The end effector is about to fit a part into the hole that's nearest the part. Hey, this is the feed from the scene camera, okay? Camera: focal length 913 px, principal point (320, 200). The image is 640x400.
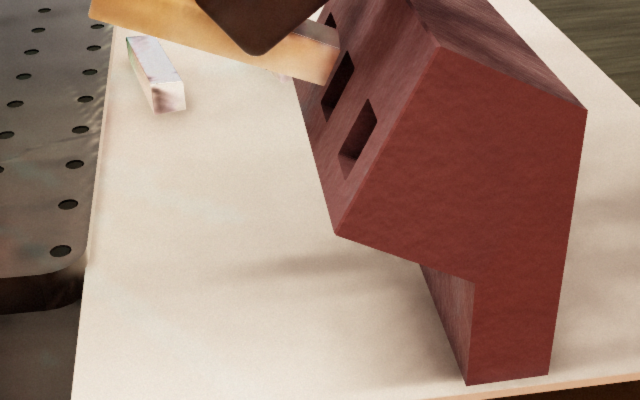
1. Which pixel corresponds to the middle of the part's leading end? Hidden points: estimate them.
(332, 58)

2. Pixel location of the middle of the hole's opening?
(337, 86)

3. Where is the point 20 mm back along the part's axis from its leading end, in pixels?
(253, 33)

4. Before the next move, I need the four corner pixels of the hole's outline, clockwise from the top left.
(347, 49), (355, 68), (326, 123), (320, 102)

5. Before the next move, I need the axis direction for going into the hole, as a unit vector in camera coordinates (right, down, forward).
[0.89, 0.32, 0.32]

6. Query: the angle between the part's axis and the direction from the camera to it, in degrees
75

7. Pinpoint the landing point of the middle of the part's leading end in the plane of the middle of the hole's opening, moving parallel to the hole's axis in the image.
(344, 63)

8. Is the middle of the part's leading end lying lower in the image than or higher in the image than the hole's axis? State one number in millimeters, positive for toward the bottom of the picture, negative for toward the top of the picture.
-5.7

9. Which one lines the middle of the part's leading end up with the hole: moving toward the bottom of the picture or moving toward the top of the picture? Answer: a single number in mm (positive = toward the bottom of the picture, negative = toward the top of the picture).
5.7

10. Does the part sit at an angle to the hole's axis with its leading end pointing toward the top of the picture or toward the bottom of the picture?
Up

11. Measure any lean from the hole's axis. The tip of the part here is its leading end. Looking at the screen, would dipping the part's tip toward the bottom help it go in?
Yes

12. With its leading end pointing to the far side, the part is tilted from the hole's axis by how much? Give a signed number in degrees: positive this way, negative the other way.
-2

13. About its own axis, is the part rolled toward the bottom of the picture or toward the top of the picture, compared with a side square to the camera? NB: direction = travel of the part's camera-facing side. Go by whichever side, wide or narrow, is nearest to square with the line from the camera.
Down

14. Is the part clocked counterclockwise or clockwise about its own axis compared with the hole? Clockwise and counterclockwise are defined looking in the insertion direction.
Clockwise

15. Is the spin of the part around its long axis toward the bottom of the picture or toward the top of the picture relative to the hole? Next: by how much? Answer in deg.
13° down

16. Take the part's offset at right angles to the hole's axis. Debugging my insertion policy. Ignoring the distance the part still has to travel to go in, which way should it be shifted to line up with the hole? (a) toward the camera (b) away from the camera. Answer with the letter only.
a

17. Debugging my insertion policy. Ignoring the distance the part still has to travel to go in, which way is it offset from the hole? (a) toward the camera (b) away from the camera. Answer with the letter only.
b
